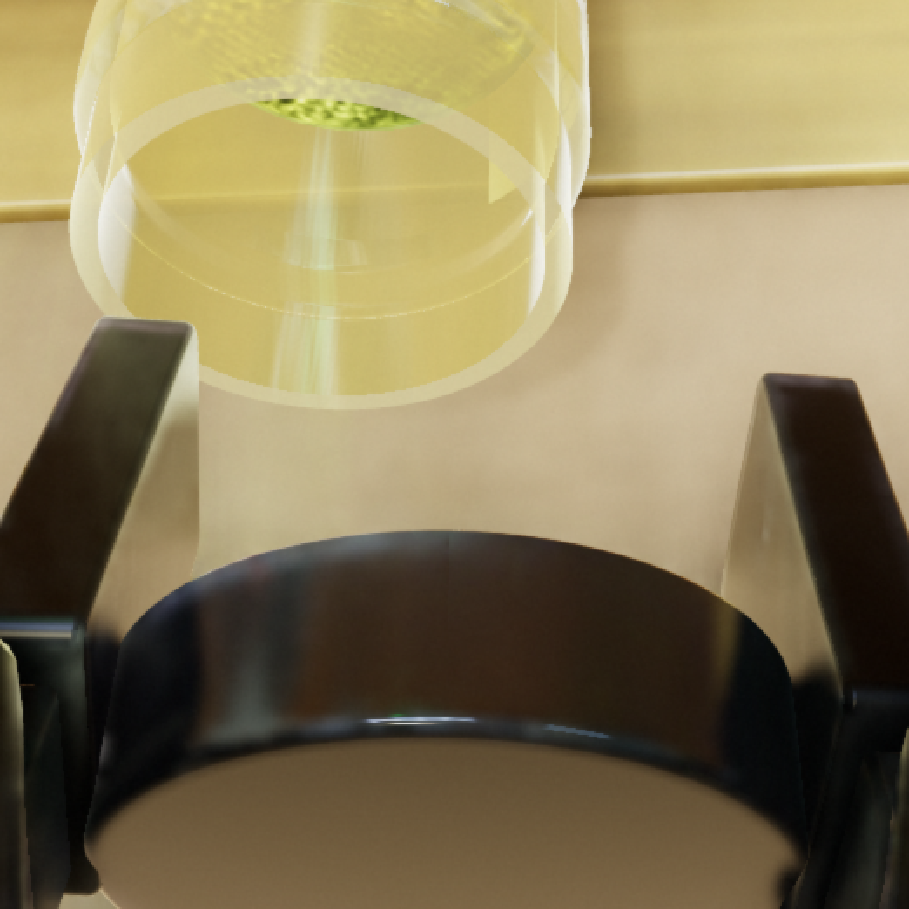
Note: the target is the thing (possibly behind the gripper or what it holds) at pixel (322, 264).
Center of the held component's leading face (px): (450, 709)
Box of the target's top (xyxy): [73, 74, 574, 410]
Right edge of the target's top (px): (572, 280)
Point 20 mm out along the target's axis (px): (302, 482)
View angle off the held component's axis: 63.6 degrees
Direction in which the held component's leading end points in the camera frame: [0.02, -0.80, 0.61]
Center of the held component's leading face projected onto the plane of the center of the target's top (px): (461, 296)
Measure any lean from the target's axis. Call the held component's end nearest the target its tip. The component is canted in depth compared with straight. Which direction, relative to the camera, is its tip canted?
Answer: Away from the camera
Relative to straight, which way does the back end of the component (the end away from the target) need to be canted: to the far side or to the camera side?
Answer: Far side
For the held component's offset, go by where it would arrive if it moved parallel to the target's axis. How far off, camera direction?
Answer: 3 mm too far from the camera.
